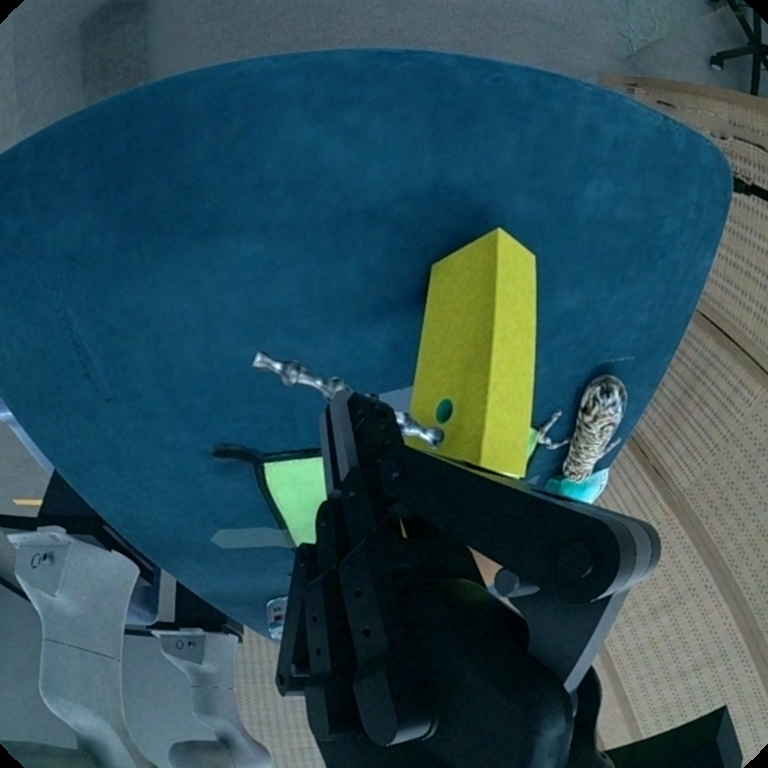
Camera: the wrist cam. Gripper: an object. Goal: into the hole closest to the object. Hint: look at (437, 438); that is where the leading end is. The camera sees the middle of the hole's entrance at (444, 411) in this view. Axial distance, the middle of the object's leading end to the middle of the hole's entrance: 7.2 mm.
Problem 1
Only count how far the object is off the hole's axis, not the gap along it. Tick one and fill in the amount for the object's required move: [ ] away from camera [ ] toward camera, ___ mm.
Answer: Away from camera, 9.8 mm
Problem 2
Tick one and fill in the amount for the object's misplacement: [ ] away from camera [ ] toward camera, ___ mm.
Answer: Toward camera, 9.8 mm
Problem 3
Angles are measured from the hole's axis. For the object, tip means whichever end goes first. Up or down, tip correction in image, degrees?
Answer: Up 6°
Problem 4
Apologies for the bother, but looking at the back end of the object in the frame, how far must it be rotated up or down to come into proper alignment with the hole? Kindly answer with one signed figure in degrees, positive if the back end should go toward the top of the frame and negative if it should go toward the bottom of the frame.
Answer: -6°
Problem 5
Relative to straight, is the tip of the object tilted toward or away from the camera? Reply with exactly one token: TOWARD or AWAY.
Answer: TOWARD
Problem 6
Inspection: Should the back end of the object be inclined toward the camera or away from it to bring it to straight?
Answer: The back end should be inclined 5° toward the camera.
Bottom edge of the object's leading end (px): (433, 449)
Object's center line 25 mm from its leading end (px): (390, 418)
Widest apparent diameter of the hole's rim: 23 px
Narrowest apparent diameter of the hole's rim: 14 px
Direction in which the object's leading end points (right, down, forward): [0.83, 0.39, 0.40]
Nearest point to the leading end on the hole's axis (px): (432, 407)
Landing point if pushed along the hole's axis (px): (449, 441)
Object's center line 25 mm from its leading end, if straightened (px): (390, 426)
